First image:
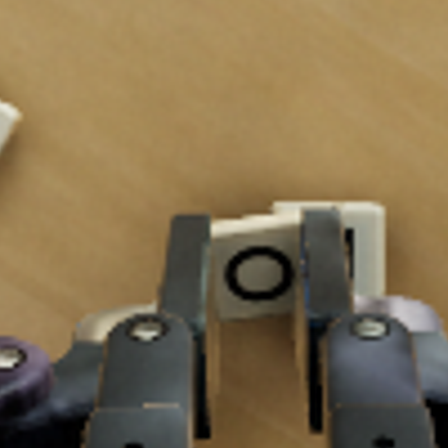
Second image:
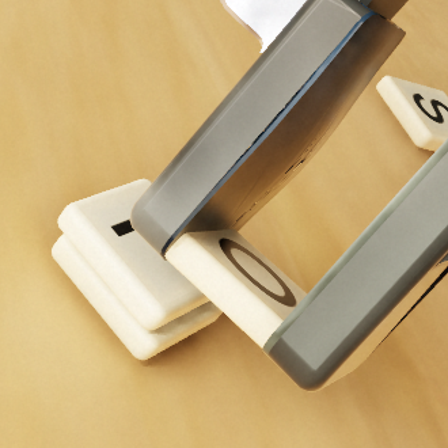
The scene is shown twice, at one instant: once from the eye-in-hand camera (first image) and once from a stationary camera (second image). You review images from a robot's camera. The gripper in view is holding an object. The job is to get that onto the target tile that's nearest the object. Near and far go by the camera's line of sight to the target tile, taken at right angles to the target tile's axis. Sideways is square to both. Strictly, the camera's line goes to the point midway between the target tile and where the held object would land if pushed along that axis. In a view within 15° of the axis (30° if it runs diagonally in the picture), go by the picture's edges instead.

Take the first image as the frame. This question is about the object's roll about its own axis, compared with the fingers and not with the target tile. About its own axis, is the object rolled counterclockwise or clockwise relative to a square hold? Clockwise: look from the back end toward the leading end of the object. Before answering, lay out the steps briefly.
Across its leading end, its midline runs from [206, 270] to [312, 255]
Square in the fingers, that would run from [205, 263] to [312, 261]
So it's rolled about 8° counterclockwise
Answer: counterclockwise

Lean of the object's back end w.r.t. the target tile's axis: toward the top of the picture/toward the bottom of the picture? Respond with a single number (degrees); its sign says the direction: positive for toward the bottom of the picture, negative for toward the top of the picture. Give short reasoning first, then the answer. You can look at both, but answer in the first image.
Leading end at [259, 262]
10 mm back along its center line: [259, 291]
If it were straight, that would be at [254, 275]
The difference has a component of 16.5 px toward the bottom of the picture
At about 5.85 px/mm, that's 16.5 / 5.85 = 2.8 mm
Its back end leans asin(2.8 / 10) = 16° that way, so its leading end points toward the top of the picture
Answer: 16

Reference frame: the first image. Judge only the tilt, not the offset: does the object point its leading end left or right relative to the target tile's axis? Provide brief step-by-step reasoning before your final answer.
Leading end at [259, 262]
10 mm back along its center line: [259, 291]
If it were straight, that would be at [254, 275]
The difference has a component of 4.9 px right
At about 6.01 px/mm, that's 4.9 / 6.01 = 0.8 mm
Its back end leans asin(0.8 / 10) = 5° that way, so its leading end points left
Answer: left

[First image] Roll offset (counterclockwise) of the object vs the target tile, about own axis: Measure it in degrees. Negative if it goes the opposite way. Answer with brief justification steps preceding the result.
Across its leading end, its midline runs from [206, 270] to [312, 255]
Matched to the target tile, that would run from [205, 264] to [312, 261]
So it's rolled about 7° counterclockwise
Answer: 7

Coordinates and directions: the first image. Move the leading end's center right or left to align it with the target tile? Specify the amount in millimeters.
12.4 mm right
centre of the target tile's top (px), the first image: [330, 259]
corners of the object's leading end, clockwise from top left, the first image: [196, 222], [305, 207], [319, 301], [215, 315]
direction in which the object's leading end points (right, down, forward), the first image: [0.02, -0.53, 0.85]
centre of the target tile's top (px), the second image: [155, 239]
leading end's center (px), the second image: [236, 296]
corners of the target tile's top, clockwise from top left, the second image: [65, 201], [148, 173], [242, 276], [163, 317]
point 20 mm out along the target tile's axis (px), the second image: [243, 134]
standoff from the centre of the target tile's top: 3.8 mm
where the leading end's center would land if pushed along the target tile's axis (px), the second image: [219, 314]
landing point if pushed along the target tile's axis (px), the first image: [260, 258]
